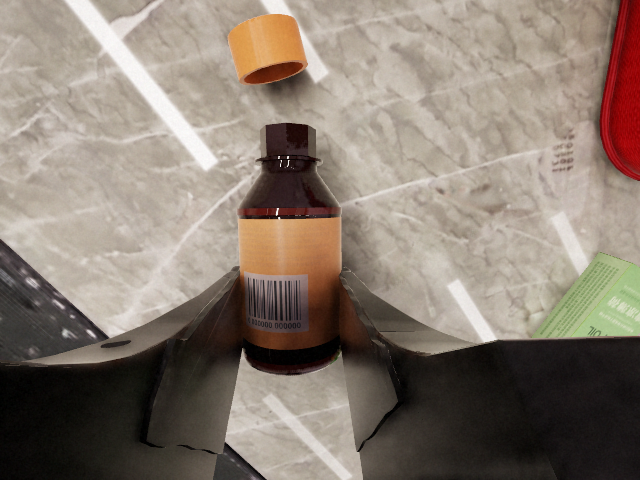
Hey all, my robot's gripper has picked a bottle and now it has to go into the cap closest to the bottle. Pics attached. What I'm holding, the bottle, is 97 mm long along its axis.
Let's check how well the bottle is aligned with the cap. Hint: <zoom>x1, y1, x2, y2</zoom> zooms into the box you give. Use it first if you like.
<zoom>140, 50, 430, 340</zoom>
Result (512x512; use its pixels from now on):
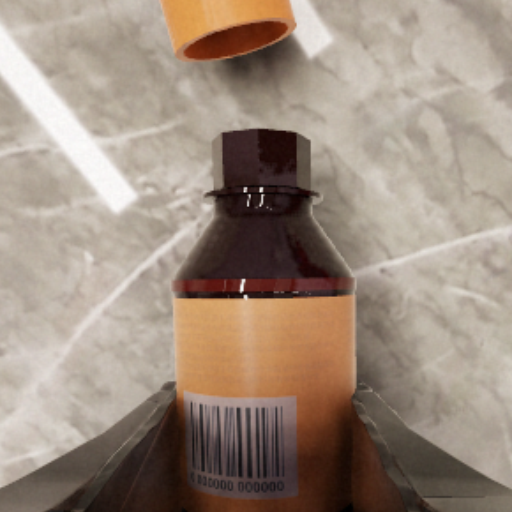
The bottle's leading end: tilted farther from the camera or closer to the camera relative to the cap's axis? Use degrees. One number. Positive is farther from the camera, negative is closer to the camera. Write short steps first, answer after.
If it were straight, the bottle would be seen about 86° from end-on
It's seen about 76° from end-on
Its back end leans 86 - 76 = 10° closer to the camera, so its leading end points farther from the camera
Answer: 10
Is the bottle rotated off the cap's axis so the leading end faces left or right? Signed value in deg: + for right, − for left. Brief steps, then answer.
Leading end at (261, 139)
50 mm back along its center line: (266, 351)
If it were straight, that would be at (314, 337)
The difference has a component of 48.1 px left
At about 3.97 px/mm, that's 48.1 / 3.97 = 12.1 mm
Its back end leans asin(12.1 / 50) = 14° that way, so its leading end points right
Answer: 14
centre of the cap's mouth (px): (236, 41)
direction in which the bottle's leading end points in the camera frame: [-0.01, -0.99, -0.11]
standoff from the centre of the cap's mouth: 21.7 mm
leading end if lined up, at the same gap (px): (262, 140)
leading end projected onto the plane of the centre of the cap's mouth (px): (234, 39)
